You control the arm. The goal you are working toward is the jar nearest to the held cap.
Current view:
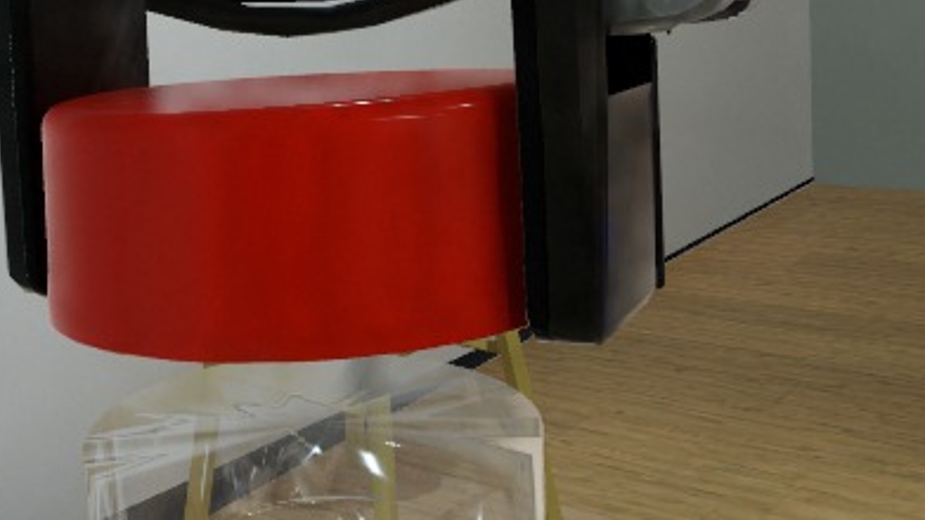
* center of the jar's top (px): [310, 424]
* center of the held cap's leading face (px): [317, 294]
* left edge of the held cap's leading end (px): [52, 309]
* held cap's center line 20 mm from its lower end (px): [305, 105]
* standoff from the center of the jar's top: 15.7 mm
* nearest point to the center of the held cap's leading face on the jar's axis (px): [300, 285]
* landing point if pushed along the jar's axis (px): [326, 437]

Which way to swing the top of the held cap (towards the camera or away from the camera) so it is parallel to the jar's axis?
towards

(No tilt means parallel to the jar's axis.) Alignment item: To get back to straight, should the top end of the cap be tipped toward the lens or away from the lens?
The top end should be tipped 4° toward the lens.

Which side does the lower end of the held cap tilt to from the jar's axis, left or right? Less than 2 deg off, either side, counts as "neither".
neither

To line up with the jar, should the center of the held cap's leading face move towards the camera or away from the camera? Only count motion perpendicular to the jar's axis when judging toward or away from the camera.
away
